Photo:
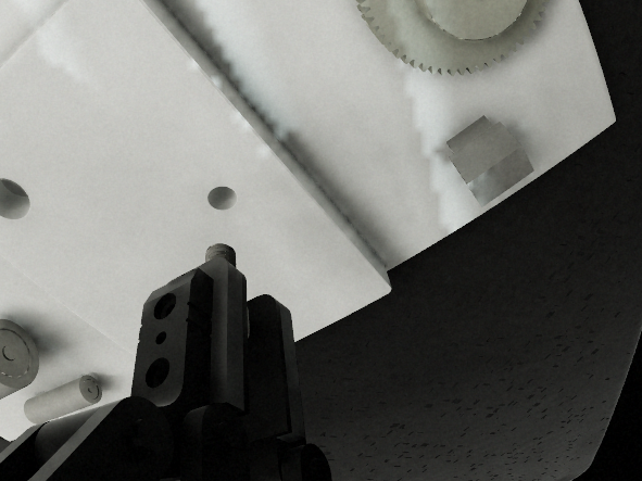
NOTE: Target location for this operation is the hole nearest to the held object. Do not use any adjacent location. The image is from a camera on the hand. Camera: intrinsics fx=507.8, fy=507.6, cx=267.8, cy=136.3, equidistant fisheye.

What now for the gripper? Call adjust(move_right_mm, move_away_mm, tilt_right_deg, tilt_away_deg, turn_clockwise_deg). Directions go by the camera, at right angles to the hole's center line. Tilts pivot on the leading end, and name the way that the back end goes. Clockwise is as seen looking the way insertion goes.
adjust(0.2, 0.0, -1, -2, 0)
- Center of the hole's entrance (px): (222, 198)
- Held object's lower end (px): (220, 253)
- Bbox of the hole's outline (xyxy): [208, 186, 236, 210]
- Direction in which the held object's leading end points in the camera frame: [-0.08, -0.51, 0.86]
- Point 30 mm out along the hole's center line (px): (221, 264)
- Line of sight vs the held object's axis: 43.7°
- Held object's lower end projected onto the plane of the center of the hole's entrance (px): (221, 198)
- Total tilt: 2.0°
